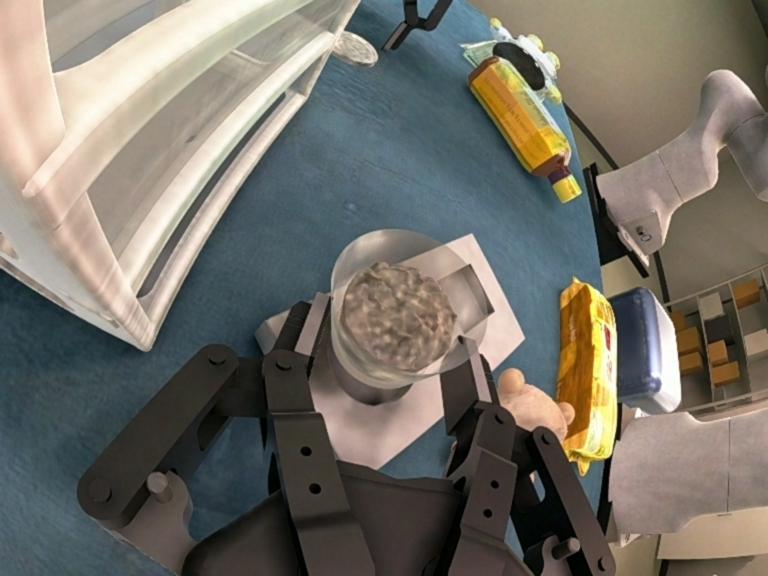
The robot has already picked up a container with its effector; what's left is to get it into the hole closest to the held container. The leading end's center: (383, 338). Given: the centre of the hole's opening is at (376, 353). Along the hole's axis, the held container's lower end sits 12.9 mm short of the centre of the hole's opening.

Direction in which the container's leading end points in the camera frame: [-0.28, 0.52, 0.80]
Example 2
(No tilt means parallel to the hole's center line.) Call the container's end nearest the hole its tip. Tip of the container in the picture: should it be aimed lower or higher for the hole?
higher
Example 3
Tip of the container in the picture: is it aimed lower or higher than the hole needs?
lower
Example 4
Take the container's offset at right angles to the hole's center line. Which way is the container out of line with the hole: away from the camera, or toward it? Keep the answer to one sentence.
It is out of line toward the camera.
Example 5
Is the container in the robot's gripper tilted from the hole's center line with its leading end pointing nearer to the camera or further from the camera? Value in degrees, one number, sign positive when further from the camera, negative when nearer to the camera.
8
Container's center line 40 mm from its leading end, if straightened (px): (439, 316)
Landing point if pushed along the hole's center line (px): (369, 344)
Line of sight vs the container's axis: 29°
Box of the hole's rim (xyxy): [327, 303, 418, 405]
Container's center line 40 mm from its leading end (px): (414, 293)
